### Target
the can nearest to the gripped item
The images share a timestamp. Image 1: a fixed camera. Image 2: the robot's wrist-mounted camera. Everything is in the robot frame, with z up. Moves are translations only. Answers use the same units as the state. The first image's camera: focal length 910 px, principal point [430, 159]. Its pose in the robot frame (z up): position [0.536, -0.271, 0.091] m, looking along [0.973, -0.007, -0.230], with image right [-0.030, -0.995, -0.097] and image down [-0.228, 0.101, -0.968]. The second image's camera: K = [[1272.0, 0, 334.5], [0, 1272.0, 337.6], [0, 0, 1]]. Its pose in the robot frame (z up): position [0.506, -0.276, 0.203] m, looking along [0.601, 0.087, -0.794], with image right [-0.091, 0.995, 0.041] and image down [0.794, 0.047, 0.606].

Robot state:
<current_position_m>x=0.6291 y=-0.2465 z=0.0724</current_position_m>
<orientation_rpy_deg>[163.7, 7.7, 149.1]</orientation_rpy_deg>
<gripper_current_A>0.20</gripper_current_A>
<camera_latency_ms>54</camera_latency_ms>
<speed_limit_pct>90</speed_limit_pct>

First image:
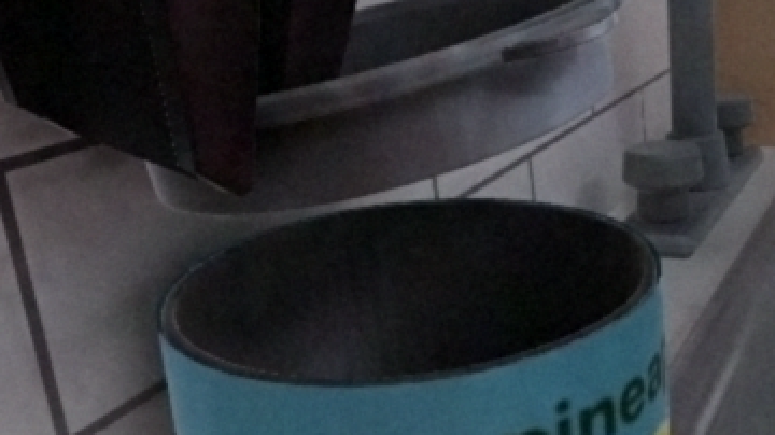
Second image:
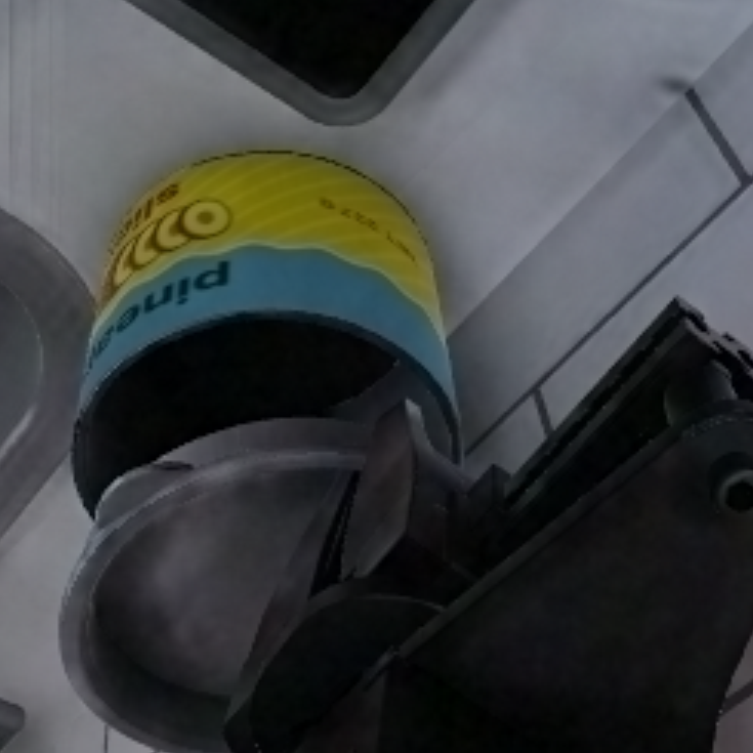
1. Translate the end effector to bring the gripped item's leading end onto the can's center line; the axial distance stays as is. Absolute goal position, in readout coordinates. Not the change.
x=0.6262 y=-0.2476 z=0.0724
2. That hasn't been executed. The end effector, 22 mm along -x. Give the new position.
x=0.6071 y=-0.2465 z=0.0724
